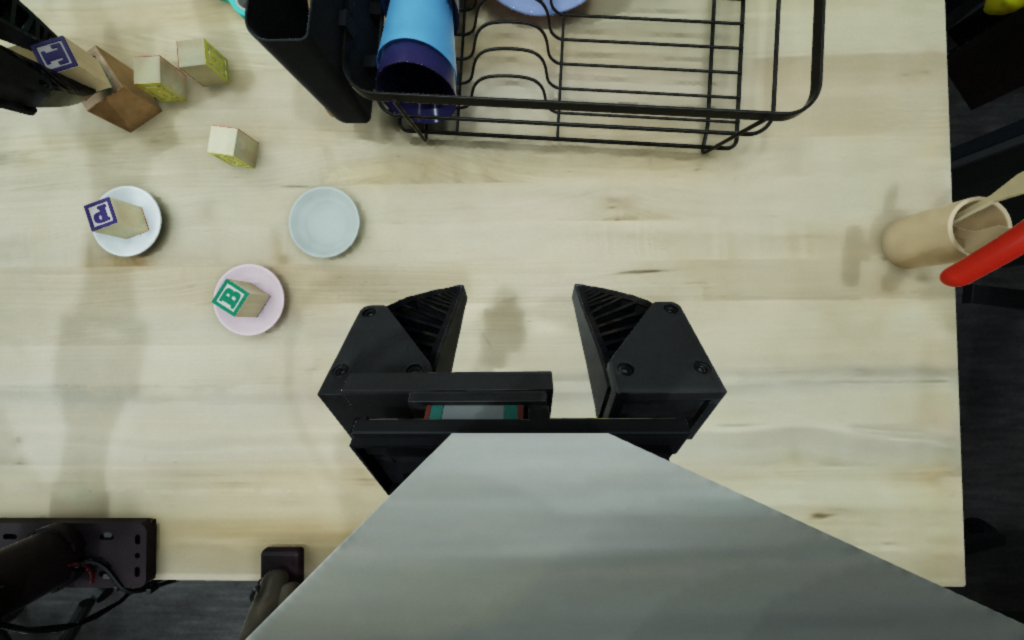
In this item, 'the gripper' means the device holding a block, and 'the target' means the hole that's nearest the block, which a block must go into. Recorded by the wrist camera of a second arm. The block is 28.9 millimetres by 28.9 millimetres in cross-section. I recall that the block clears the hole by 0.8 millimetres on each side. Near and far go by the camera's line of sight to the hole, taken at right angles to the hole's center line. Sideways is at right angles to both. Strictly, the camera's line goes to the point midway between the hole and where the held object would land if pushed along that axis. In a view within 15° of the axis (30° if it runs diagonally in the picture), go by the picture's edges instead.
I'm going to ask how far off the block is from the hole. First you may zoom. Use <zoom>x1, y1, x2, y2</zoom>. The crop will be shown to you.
<zoom>30, 10, 160, 140</zoom>
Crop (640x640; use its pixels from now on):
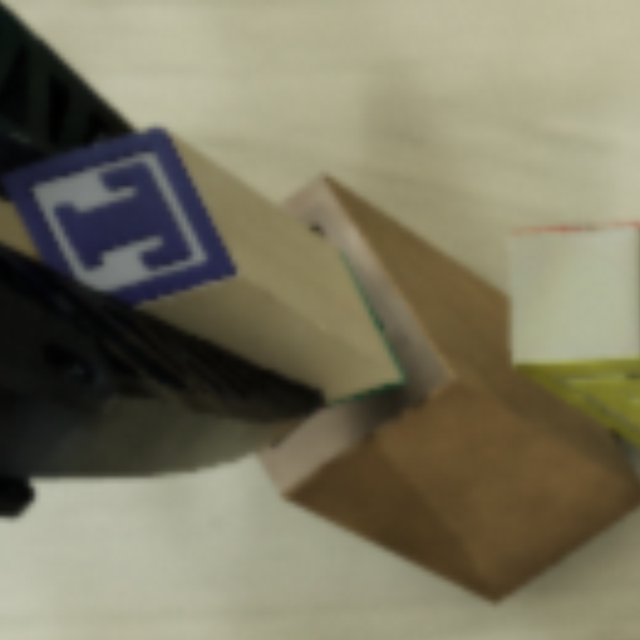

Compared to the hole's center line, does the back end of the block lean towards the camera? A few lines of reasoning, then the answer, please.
If it were straight, the block would be seen about 58° from end-on
It's seen about 50° from end-on
Its back end leans 58 - 50 = 8° towards the camera, so its leading end points away from the camera
Answer: Yes

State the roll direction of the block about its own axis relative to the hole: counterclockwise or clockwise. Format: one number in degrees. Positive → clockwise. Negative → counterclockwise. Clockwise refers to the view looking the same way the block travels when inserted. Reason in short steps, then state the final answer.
Across its leading end, its midline runs from (227, 361) to (374, 315)
Matched to the hole, that would run from (234, 372) to (368, 304)
So it's rolled about 10° clockwise
Answer: 10

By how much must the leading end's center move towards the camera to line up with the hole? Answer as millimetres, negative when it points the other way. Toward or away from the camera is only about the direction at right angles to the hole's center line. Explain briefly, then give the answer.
Leading end at (301, 338), hole at (294, 321)
Gap along the axis ≈ 9.4 mm
Pushed straight in, it lands at (359, 372)
Its miss has a component of 81.5 px towards the camera
Scale that way ≈ 4.52 px/mm
Offset = 81.5 / 4.52 = 18.0 mm
Answer: -18.0
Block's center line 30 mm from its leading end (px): (117, 222)
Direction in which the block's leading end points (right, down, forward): [-0.13, -0.01, 0.99]
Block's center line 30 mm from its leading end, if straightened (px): (91, 217)
